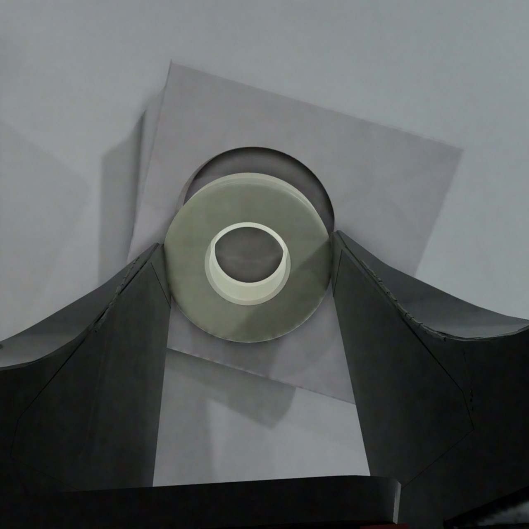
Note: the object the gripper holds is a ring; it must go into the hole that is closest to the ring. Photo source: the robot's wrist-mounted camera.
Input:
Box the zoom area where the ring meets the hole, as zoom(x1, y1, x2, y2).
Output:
zoom(140, 110, 460, 430)
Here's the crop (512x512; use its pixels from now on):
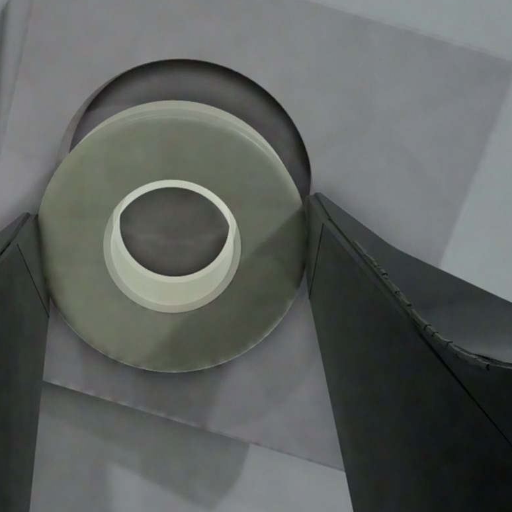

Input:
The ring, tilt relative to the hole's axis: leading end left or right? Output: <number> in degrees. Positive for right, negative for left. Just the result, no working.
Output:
-5.5

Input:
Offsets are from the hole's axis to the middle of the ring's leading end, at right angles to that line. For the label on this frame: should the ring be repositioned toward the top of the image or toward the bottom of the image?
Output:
Top

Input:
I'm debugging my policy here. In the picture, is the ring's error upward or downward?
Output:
Downward
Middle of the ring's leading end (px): (174, 223)
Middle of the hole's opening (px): (181, 191)
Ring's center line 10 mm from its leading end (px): (173, 236)
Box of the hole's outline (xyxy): [54, 58, 312, 314]
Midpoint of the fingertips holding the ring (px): (168, 195)
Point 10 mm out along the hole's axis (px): (175, 203)
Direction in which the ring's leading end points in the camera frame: [0.00, -0.26, 0.97]

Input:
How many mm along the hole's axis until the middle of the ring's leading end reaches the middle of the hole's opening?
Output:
Unclear from nearly end-on: about 0 to 14 mm. A side view would settle it.
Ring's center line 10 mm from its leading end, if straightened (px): (167, 237)
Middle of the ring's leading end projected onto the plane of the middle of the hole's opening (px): (176, 219)
